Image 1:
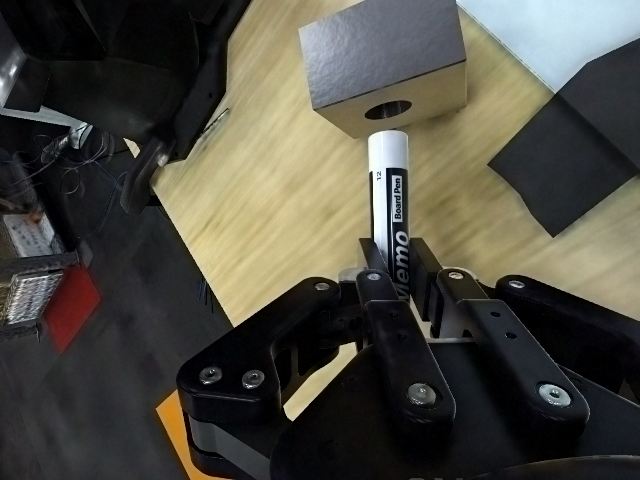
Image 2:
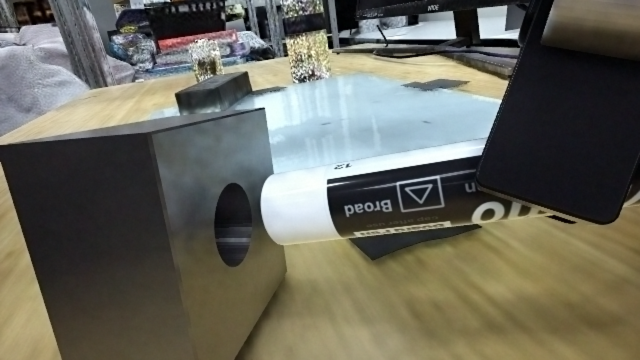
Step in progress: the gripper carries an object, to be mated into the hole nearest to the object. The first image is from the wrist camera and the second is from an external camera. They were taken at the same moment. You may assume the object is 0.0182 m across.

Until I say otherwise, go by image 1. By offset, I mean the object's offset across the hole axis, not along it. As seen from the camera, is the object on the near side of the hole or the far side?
near

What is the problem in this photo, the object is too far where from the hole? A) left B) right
A

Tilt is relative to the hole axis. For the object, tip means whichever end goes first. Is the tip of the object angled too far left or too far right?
Too far right

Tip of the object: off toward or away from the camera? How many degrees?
Away, 7.2°

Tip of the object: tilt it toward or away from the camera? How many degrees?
Toward, 7.2°
